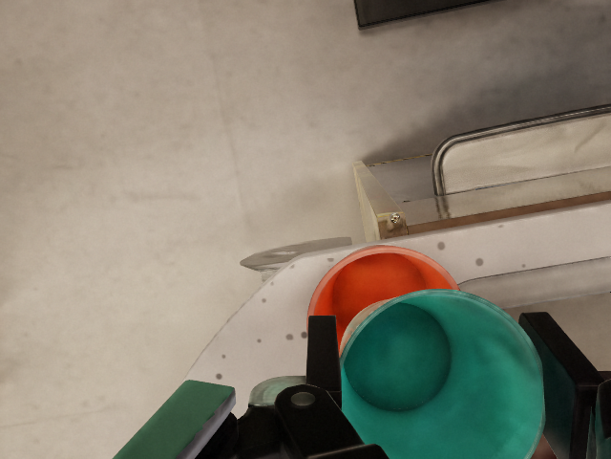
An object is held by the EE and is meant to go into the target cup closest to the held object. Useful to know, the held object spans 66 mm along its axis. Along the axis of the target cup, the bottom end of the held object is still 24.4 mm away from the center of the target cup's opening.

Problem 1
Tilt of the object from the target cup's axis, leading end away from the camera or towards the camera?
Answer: away
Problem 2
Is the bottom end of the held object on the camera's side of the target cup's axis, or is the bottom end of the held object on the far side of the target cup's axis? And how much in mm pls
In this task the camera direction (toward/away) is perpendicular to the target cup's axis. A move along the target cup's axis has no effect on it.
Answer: 3 mm to the far side
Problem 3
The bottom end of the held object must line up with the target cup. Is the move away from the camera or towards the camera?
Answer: towards
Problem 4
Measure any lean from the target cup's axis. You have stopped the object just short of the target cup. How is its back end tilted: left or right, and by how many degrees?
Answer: Right, 7°
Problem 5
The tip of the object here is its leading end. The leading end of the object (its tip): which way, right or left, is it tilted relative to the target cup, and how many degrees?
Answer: Left, 7°
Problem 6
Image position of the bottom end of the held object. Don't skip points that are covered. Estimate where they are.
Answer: (395, 355)
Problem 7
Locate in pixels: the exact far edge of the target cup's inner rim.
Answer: (404, 395)
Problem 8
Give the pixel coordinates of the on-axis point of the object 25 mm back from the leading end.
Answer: (409, 367)
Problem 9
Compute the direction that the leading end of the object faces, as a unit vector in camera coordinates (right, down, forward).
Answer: [-0.02, 0.05, 1.00]
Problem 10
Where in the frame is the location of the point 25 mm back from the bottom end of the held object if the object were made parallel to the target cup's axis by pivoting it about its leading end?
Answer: (403, 385)
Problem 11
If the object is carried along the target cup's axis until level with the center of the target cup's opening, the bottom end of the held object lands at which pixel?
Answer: (389, 332)
